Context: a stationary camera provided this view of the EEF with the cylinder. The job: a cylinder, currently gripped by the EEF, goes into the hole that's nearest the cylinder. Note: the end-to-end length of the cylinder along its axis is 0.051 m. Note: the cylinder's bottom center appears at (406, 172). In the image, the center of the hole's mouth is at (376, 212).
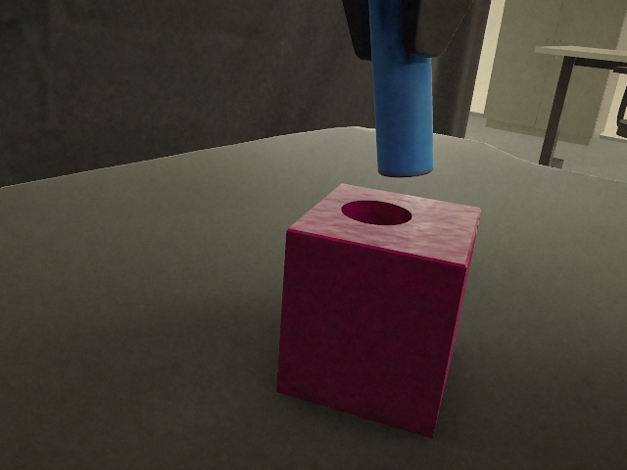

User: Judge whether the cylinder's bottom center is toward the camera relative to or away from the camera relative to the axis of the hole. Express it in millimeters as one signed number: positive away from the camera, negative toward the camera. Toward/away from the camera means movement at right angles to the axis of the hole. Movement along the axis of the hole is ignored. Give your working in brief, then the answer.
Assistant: Bottom at (406, 172), hole at (376, 212)
Gap along the axis ≈ 11.2 mm
Pushed straight in, it lands at (400, 208)
Its miss has a component of 6.6 px away from the camera
Scale that way ≈ 1.1 px/mm
Offset = 6.6 / 1.1 = 6.0 mm
=> +6.0
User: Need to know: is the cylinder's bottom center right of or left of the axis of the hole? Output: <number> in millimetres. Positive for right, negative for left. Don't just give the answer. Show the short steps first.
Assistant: Bottom at (406, 172), hole at (376, 212)
Gap along the axis ≈ 11.2 mm
Pushed straight in, it lands at (400, 208)
Its miss has a component of 23.8 px right
Scale that way ≈ 3.45 px/mm
Offset = 23.8 / 3.45 = 6.9 mm
=> +6.9
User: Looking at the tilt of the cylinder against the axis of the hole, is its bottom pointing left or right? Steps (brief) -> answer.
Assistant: Bottom at (406, 172)
30 mm back along its center line: (401, 63)
If it were straight, that would be at (421, 64)
The difference has a component of 19.5 px left
At about 3.73 px/mm, that's 19.5 / 3.73 = 5.2 mm
Its top leans asin(5.2 / 30) = 10° that way, so its bottom points right
=> right
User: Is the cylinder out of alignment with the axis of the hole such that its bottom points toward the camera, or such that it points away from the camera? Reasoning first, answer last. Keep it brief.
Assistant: If it were straight, the cylinder would be seen about 75° from end-on
It's seen about 79° from end-on
Its top leans 79 - 75 = 4° away from the camera, so its bottom points toward the camera
=> toward
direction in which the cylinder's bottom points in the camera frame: [0.09, 0.95, 0.29]
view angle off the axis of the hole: 71°
